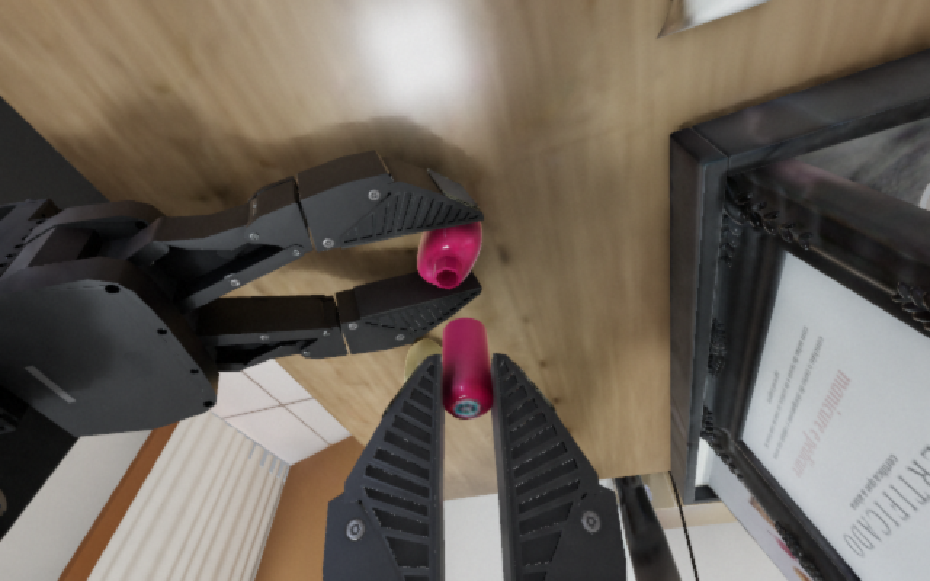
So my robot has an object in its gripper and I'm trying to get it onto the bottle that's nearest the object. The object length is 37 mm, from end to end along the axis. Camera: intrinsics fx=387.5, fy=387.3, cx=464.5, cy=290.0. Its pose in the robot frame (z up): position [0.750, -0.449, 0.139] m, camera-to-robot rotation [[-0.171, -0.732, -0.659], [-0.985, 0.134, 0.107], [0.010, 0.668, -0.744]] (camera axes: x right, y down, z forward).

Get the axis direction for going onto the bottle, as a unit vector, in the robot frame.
[0.00, 0.00, -1.00]
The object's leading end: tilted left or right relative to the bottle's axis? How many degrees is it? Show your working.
Leading end at (464, 333)
30 mm back along its center line: (467, 392)
If it were straight, that would be at (465, 398)
The difference has a component of 1.8 px right
At about 2.91 px/mm, that's 1.8 / 2.91 = 0.6 mm
Its back end leans asin(0.6 / 30) = 1° that way, so its leading end points left
Final answer: left, 1°
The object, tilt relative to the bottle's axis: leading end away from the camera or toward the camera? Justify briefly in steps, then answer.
If it were straight, the object would be seen about 48° from end-on
It's seen about 42° from end-on
Its back end leans 48 - 42 = 6° toward the camera, so its leading end points away from the camera
Final answer: away
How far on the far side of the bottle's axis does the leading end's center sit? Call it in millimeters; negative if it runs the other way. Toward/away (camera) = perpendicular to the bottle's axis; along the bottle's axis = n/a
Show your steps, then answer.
Leading end at (464, 333), bottle at (447, 278)
Gap along the axis ≈ 33.0 mm
Pushed straight on, it lands at (464, 280)
Its miss has a component of 2.0 px away from the camera
Scale that way ≈ 1.64 px/mm
Offset = 2.0 / 1.64 = 1.2 mm
Final answer: 1.2
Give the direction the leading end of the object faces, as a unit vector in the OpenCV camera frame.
[-0.03, -0.58, 0.81]
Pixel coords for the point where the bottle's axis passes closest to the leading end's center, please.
(445, 331)
